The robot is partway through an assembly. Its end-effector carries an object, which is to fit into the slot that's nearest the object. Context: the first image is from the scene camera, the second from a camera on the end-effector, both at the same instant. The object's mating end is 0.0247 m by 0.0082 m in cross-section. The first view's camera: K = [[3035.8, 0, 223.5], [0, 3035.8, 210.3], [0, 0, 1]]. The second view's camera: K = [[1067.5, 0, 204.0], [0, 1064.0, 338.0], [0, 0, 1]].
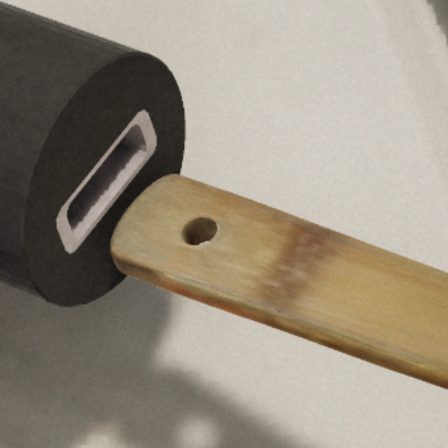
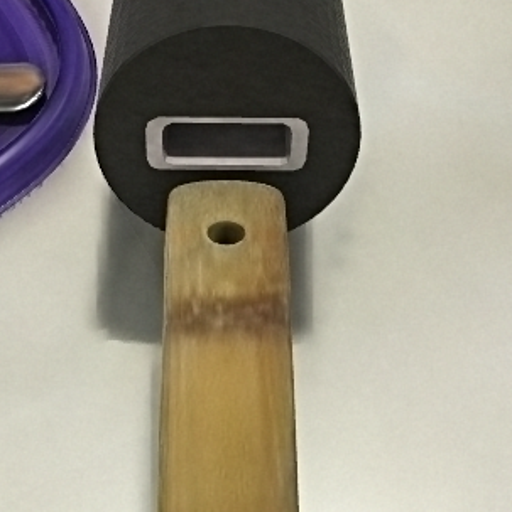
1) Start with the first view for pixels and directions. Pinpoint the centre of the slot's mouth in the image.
(107,181)
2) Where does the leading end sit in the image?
(130,216)
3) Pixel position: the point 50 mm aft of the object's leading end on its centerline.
(324,288)
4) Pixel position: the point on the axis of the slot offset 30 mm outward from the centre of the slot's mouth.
(222,225)
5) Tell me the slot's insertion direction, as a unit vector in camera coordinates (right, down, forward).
[-0.81, -0.31, 0.50]
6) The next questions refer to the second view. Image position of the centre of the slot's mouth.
(226,144)
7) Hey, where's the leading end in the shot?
(225,191)
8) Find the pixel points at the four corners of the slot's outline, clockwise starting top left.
(161,122), (292,123), (289,165), (163,164)
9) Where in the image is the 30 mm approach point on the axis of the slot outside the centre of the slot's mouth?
(226,235)
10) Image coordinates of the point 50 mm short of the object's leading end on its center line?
(226,355)
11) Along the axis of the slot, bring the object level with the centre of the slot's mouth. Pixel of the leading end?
(225,182)
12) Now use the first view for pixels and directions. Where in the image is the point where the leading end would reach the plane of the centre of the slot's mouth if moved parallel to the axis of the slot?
(118,211)
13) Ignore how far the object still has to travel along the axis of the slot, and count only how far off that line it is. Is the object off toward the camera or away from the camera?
away from the camera
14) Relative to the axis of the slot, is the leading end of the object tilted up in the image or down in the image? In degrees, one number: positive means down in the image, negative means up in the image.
+1
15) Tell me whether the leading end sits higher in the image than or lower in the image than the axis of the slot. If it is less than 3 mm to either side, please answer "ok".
lower
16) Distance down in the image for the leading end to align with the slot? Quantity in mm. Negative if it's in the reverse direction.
-5.2
